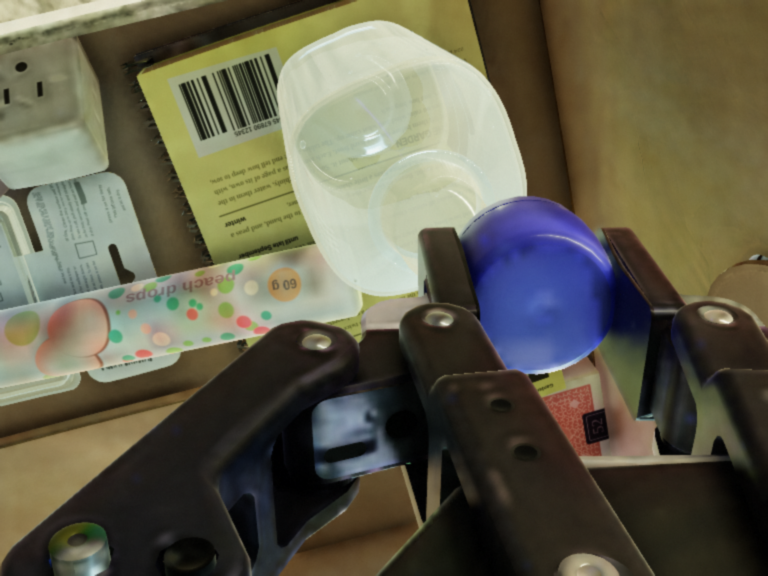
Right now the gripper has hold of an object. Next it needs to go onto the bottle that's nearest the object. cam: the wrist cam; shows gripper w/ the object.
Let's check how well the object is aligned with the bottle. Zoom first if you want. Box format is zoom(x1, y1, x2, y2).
zoom(340, 30, 680, 370)
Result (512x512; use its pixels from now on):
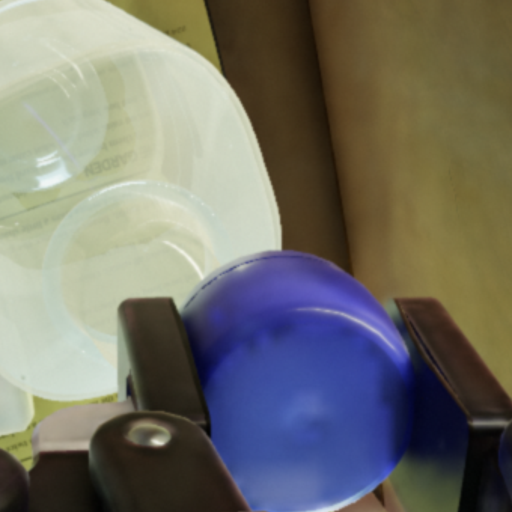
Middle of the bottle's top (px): (162, 312)
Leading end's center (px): (270, 347)
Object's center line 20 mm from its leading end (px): (299, 414)
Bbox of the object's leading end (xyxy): [165, 247, 376, 441]
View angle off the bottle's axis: 22°
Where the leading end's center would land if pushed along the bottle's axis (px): (218, 285)
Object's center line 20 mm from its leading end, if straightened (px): (318, 405)

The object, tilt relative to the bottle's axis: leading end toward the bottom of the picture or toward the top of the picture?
Up

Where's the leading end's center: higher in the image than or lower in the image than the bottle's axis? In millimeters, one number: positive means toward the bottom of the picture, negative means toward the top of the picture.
-4.1

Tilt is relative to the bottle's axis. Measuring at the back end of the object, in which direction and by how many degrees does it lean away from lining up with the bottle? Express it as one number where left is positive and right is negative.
+6°

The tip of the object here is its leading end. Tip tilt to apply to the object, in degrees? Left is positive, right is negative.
+6°
